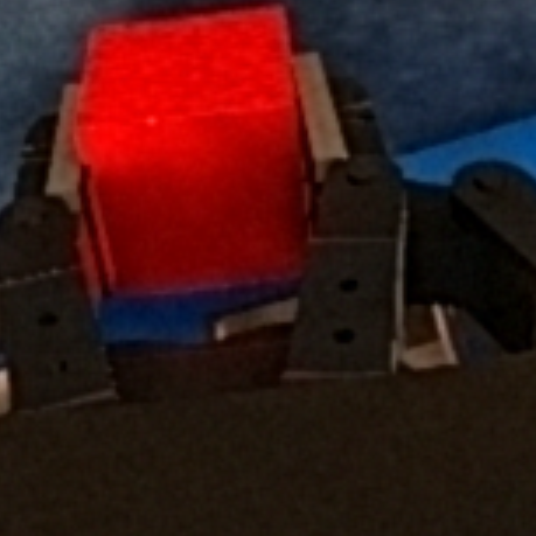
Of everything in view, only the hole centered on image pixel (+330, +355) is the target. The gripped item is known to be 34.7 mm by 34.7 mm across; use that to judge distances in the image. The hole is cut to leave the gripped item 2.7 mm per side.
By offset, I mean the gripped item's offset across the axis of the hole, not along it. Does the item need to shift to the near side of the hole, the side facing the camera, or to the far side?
near

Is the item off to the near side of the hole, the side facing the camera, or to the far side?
far

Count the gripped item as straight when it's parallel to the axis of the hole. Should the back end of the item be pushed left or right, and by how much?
Left, 9°

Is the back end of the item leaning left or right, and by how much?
Right, 9°

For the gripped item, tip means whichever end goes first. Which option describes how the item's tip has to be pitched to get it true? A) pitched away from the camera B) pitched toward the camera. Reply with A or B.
B

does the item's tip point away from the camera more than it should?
yes

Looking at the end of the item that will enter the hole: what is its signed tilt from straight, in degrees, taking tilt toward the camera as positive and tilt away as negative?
-8°

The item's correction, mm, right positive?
13 mm
